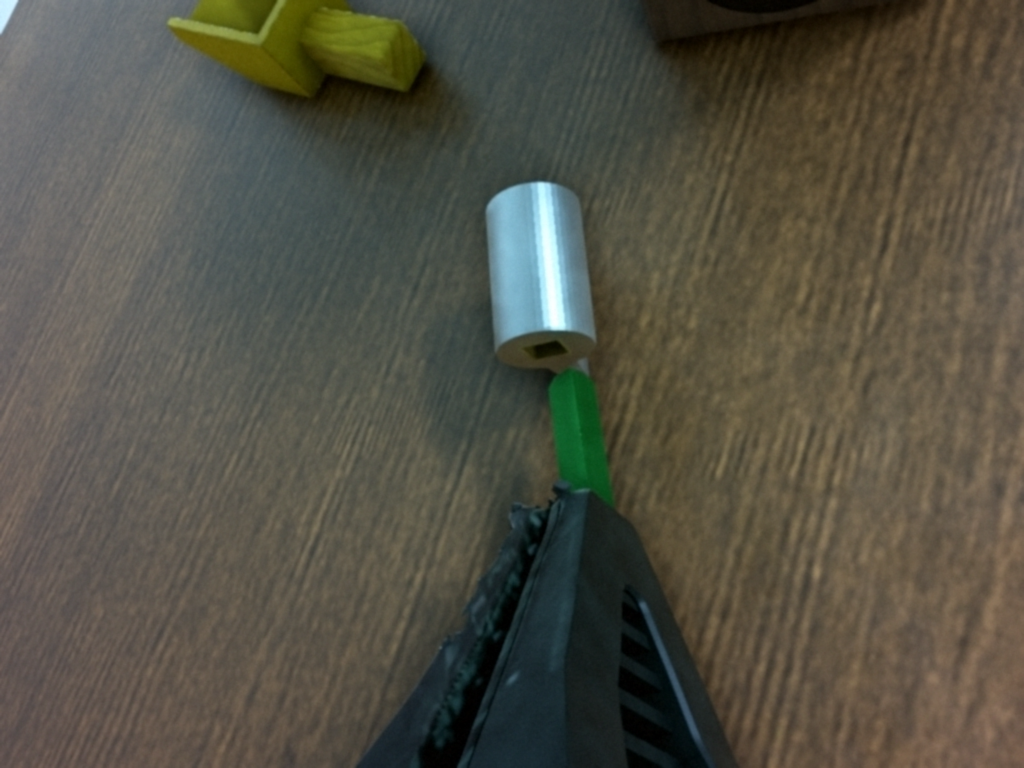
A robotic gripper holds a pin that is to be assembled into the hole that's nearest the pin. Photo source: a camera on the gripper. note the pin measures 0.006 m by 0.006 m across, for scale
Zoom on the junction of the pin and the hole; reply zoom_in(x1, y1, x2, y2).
zoom_in(480, 290, 720, 530)
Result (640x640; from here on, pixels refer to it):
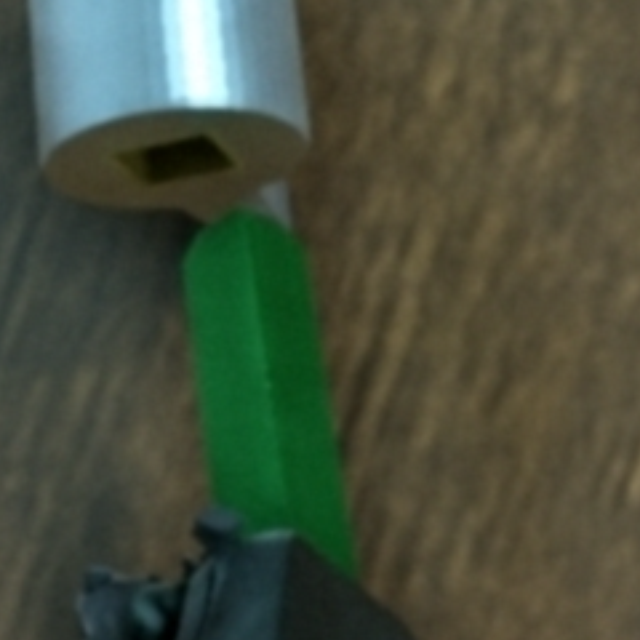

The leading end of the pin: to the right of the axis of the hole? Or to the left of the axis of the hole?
right

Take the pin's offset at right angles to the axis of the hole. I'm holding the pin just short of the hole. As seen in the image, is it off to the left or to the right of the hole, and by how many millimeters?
To the right, 4 mm

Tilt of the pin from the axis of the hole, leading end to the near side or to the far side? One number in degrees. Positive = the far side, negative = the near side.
10.3

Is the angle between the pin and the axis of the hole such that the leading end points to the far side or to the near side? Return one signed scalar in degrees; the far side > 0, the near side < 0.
10.3

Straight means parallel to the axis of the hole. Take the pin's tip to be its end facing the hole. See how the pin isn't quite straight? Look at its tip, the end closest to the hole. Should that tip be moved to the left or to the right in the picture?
Right

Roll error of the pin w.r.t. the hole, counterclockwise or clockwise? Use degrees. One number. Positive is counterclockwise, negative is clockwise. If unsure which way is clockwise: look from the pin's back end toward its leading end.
27.6

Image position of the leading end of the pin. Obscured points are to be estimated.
(239, 223)

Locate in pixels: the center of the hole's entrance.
(175, 160)

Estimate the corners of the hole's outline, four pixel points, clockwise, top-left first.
(110, 154), (206, 133), (239, 166), (146, 186)

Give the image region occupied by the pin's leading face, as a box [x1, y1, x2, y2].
[184, 195, 293, 250]

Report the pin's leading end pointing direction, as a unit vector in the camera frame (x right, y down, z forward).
[-0.08, -0.86, 0.50]

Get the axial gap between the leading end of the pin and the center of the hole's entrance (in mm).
5 mm

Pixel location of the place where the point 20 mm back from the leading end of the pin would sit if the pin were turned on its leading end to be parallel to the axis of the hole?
(269, 521)

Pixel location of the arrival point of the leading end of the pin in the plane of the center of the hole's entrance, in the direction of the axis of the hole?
(231, 154)
